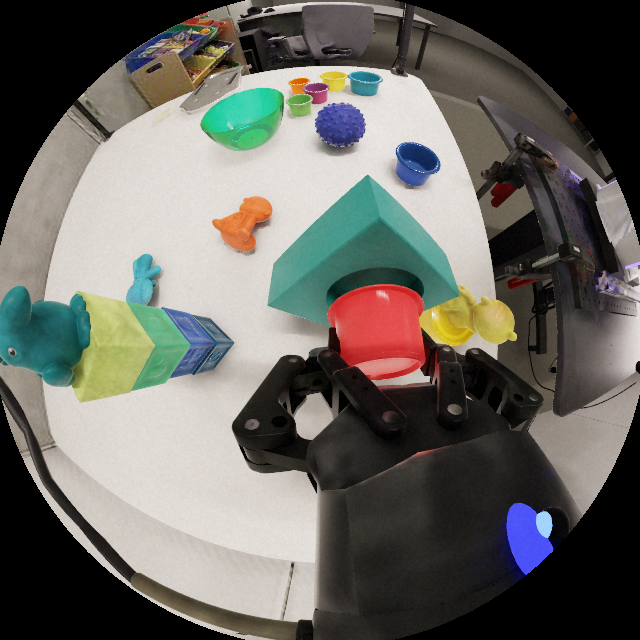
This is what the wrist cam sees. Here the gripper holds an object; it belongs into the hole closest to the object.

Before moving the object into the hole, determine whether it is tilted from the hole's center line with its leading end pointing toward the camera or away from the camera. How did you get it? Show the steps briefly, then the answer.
If it were straight, the object would be seen about 63° from end-on
It's seen about 60° from end-on
Its back end leans 63 - 60 = 3° toward the camera, so its leading end points away from the camera
So: away

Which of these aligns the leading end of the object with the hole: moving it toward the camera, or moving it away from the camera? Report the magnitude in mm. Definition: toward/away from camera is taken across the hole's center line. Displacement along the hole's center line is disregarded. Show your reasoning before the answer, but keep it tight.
Leading end at [376, 312], hole at [375, 298]
Gap along the axis ≈ 11.5 mm
Pushed straight in, it lands at [374, 298]
Its miss has a component of 0.1 px away from the camera
Scale that way ≈ 0.67 px/mm
Offset = 0.1 / 0.67 = 0.1 mm
So: toward, 0.1 mm

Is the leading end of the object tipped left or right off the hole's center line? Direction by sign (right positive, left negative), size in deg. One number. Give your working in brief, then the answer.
Leading end at [376, 312]
30 mm back along its center line: [380, 351]
If it were straight, that would be at [379, 352]
The difference has a component of 0.9 px right
At about 1.49 px/mm, that's 0.9 / 1.49 = 0.6 mm
Its back end leans asin(0.6 / 30) = 1° that way, so its leading end points left
So: -1

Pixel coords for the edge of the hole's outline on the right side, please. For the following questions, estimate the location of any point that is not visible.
[423, 292]

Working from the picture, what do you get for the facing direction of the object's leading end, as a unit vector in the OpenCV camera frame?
[0.00, -0.88, 0.48]

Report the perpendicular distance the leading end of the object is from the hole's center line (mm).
0.8 mm
